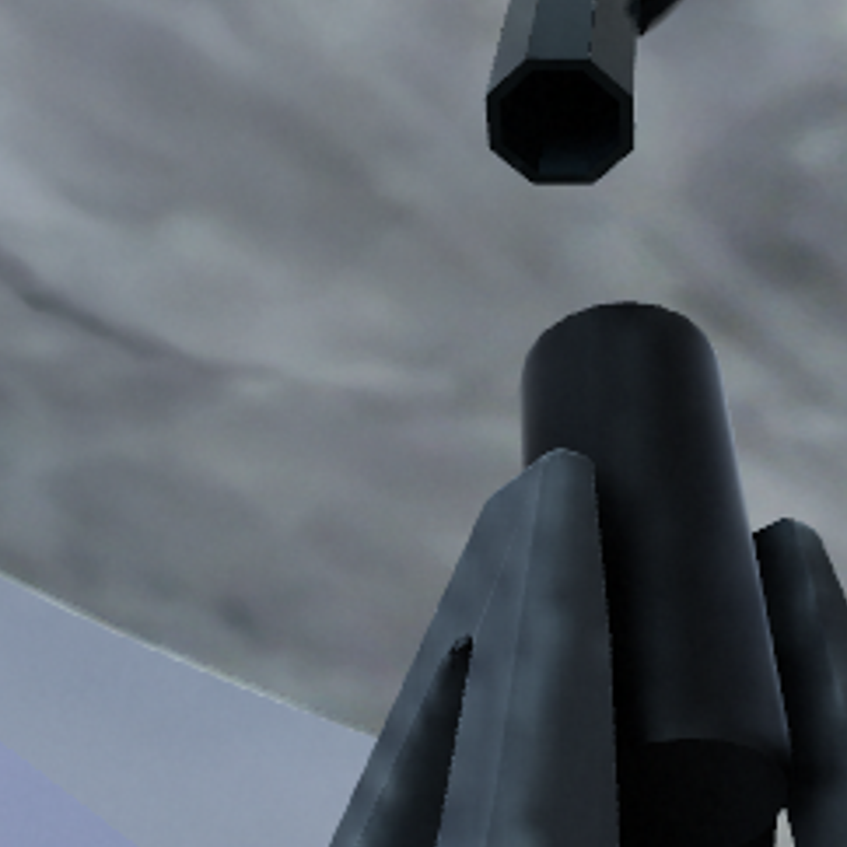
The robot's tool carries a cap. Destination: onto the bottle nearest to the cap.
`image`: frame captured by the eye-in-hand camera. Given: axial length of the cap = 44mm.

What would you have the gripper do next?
Swing the cap's tail end 7° left, pivoting on its leading end. Move the cap 8 mm left and 22 mm to the near side. Then guide it straight on.
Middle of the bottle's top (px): (560, 123)
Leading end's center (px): (619, 377)
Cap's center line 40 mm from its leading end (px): (666, 753)
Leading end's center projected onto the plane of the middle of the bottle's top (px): (623, 302)
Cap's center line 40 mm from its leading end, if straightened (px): (601, 742)
